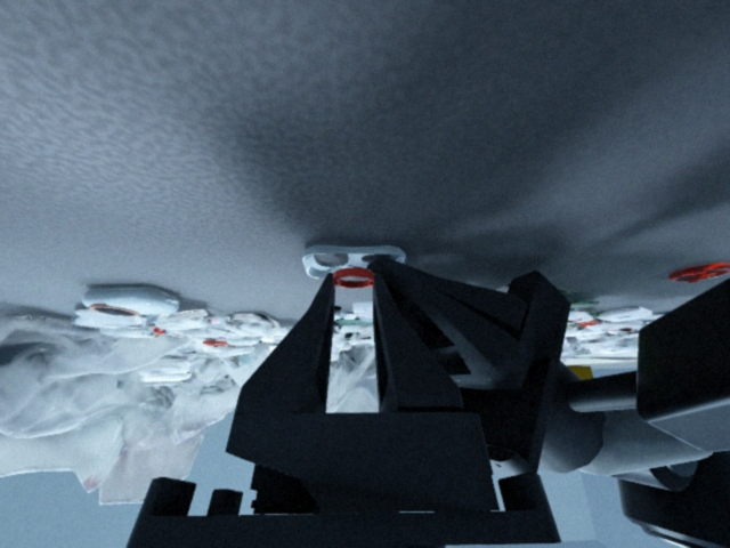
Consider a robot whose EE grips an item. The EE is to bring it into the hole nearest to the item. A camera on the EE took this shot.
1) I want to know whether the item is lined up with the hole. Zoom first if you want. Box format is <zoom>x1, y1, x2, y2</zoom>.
<zoom>280, 150, 480, 350</zoom>
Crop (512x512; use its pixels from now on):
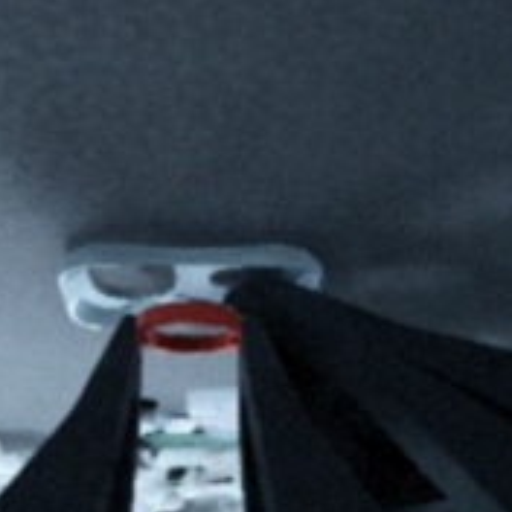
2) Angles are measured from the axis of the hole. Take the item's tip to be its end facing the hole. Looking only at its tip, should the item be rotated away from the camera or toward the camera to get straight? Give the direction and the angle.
Away from the camera, 6°
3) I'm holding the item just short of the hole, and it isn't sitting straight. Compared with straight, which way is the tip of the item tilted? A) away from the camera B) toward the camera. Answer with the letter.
B
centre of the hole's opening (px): [190, 299]
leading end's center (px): [190, 320]
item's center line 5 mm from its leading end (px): [189, 343]
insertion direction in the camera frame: [-0.01, -0.93, 0.36]
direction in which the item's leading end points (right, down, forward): [0.00, -0.96, 0.26]
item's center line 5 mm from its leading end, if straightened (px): [190, 343]
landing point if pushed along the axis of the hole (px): [190, 295]
